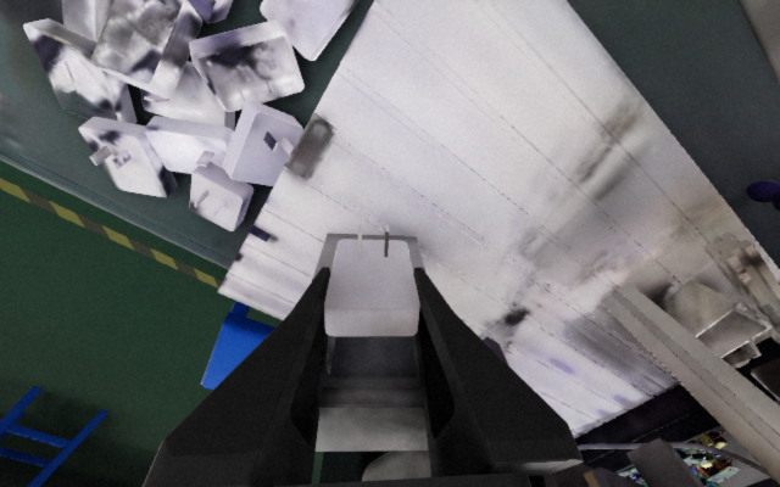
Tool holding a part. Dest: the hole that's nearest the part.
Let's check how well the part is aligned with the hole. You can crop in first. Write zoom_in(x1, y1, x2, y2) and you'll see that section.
zoom_in(230, 200, 490, 460)
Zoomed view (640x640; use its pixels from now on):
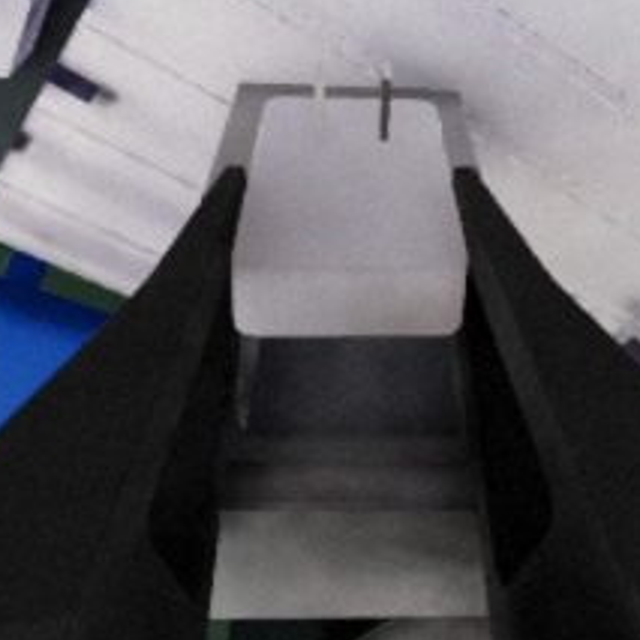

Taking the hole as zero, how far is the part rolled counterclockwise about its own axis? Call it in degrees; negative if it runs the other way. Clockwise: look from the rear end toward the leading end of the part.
1

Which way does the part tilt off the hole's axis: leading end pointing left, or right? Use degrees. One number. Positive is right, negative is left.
1

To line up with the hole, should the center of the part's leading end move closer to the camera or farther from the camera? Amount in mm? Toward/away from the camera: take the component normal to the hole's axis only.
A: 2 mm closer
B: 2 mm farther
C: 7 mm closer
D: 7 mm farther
A

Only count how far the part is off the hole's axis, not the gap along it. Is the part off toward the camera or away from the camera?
away from the camera

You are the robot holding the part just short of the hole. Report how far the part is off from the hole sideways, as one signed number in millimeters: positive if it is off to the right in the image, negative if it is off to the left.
-3 mm

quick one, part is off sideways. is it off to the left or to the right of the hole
to the left

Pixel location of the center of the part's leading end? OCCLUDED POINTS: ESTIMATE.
[349, 228]

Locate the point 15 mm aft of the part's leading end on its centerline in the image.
[351, 165]

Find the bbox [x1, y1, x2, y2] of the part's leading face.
[229, 149, 464, 338]

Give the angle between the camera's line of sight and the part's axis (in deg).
50

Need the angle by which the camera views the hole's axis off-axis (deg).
43

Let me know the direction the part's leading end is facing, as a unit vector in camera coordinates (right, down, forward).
[-0.06, 0.86, 0.51]

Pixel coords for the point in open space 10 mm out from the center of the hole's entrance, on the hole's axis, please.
[359, 273]

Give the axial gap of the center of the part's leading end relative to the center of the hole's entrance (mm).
20

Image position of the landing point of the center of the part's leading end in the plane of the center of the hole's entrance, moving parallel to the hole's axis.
[346, 300]
